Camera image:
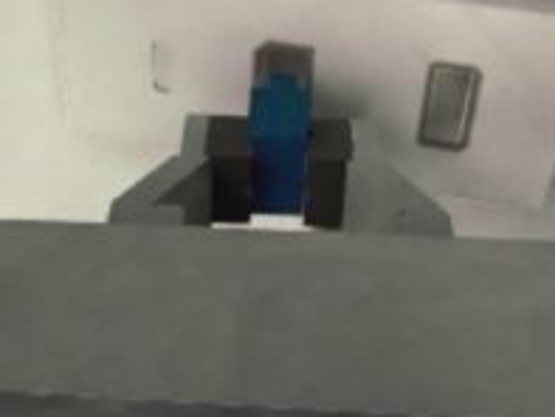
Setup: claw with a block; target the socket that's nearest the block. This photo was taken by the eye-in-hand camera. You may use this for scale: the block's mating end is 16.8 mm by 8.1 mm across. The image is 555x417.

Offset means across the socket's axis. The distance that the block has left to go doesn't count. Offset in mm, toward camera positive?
-3 mm

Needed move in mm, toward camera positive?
3 mm

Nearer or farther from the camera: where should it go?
nearer

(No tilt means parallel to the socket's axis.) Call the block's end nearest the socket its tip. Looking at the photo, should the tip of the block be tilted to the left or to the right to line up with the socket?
To the right.

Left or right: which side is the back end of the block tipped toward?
Right

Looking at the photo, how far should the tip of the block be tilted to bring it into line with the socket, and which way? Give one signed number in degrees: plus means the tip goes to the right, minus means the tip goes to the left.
10°

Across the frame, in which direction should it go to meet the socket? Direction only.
left

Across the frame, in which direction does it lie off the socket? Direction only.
right
